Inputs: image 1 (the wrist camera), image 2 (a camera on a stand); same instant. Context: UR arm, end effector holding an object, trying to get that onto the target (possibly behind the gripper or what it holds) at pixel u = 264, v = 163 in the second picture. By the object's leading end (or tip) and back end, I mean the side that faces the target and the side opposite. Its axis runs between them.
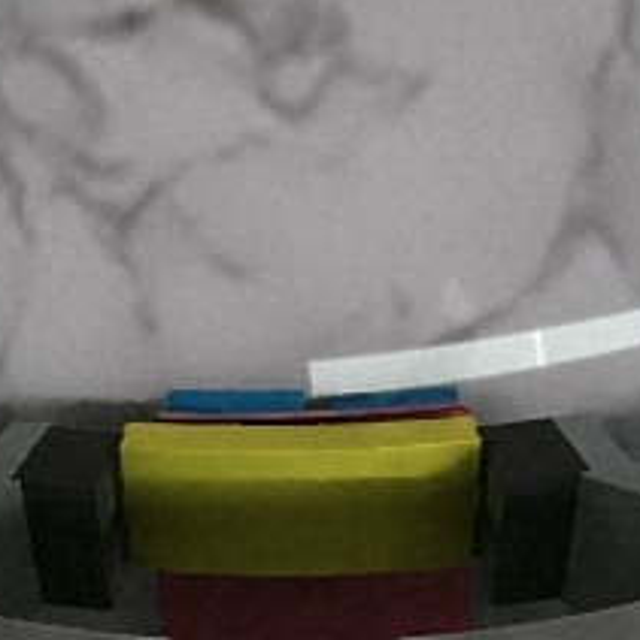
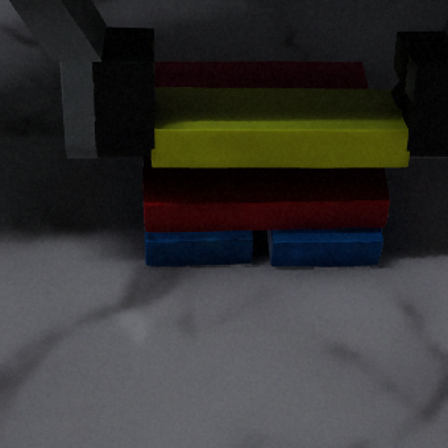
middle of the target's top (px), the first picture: (314, 484)
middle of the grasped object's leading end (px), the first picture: (301, 488)
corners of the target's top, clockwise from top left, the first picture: (150, 415), (472, 403), (476, 538), (155, 550)
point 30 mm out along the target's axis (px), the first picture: (319, 547)
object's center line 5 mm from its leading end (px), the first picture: (301, 509)
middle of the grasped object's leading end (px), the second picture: (276, 145)
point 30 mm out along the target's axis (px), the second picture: (275, 25)
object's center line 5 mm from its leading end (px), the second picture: (277, 118)
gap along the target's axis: 5 mm
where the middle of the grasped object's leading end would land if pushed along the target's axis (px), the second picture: (274, 165)
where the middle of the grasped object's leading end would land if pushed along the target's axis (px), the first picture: (301, 481)
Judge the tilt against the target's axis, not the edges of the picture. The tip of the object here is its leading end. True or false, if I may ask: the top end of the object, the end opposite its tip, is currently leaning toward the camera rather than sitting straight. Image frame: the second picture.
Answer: False
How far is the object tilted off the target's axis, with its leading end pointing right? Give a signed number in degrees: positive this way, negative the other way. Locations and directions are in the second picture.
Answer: 2
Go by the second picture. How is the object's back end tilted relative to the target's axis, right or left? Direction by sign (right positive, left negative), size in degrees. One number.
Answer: -2
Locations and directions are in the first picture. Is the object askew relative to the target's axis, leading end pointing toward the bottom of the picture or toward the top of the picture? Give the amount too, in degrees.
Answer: up, 20°
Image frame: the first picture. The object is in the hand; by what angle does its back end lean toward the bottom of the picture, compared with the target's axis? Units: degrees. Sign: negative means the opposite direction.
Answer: 20
